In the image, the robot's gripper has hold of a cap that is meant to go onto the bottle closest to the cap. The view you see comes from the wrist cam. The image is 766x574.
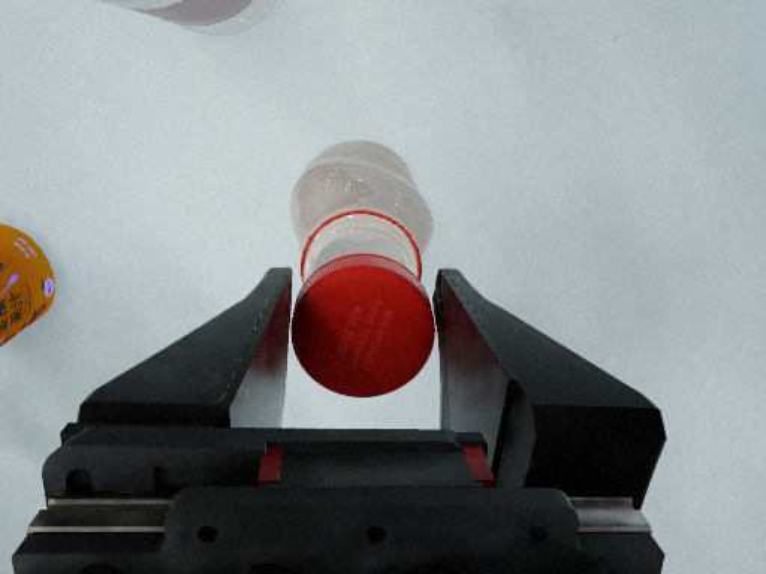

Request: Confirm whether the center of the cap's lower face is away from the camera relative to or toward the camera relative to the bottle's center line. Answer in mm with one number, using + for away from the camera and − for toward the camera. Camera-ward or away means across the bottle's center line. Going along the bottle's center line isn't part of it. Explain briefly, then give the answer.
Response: Leading end at (363, 319), bottle at (360, 282)
Gap along the axis ≈ 15.5 mm
Pushed straight on, it lands at (363, 299)
Its miss has a component of 16.8 px away from the camera
Scale that way ≈ 2.96 px/mm
Offset = 16.8 / 2.96 = 5.7 mm
=> +5.7

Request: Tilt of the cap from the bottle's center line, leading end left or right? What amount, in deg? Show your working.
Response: Leading end at (363, 319)
10 mm back along its center line: (363, 333)
If it were straight, that would be at (362, 334)
The difference has a component of 0.8 px right
At about 3.65 px/mm, that's 0.8 / 3.65 = 0.2 mm
Its back end leans asin(0.2 / 10) = 1° that way, so its leading end points left
=> left, 1°

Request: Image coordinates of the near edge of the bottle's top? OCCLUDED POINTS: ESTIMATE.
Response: (363, 228)

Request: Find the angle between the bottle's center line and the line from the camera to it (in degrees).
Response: 20°

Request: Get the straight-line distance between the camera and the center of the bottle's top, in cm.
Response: 17.7 cm

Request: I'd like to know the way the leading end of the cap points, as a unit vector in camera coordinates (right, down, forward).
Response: [-0.04, -0.34, 0.94]

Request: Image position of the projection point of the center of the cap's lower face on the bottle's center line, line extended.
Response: (359, 301)

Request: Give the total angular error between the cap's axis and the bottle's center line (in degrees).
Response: 2°
